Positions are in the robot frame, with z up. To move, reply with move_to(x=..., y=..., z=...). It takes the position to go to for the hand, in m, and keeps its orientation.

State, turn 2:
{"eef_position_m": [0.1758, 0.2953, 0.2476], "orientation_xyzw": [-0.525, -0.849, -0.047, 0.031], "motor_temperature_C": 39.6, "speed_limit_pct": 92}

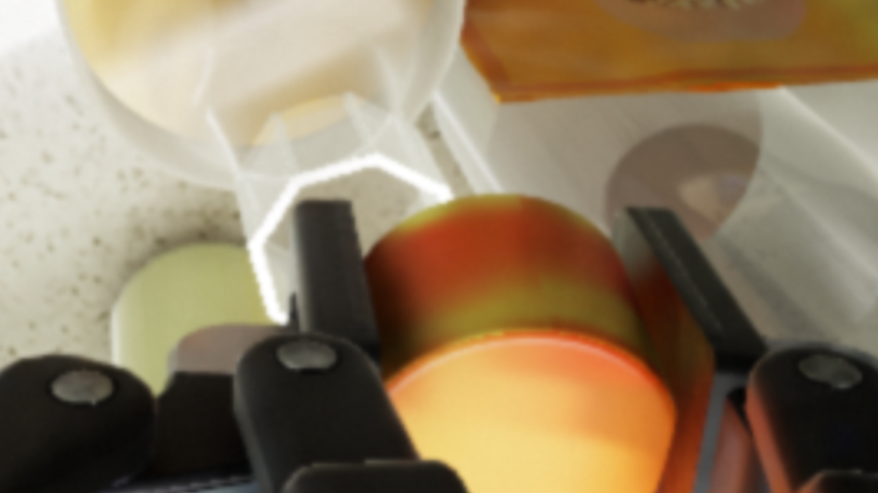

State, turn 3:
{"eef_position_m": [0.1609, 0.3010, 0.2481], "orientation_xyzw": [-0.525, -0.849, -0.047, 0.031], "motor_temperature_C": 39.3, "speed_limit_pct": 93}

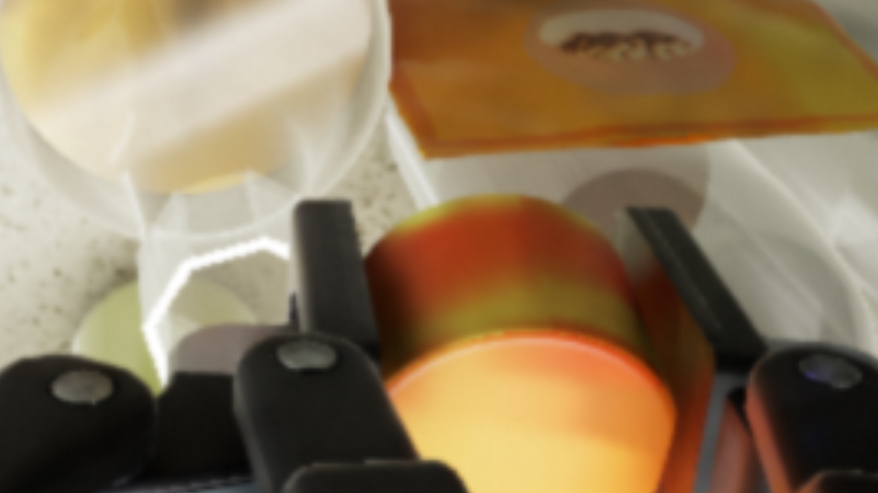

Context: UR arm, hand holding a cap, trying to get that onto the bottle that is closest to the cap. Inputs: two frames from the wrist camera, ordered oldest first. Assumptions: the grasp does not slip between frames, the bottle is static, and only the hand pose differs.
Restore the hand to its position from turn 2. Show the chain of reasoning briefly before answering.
Now at [0.1609, 0.3010, 0.2481]
Move by [0.0149, -0.0057, -0.0005]
x: 0.1609 + 0.0149 = 0.1758
y: 0.3010 - 0.0057 = 0.2953
z: 0.2481 - 0.0005 = 0.2476
Answer: move_to(x=0.1758, y=0.2953, z=0.2476)
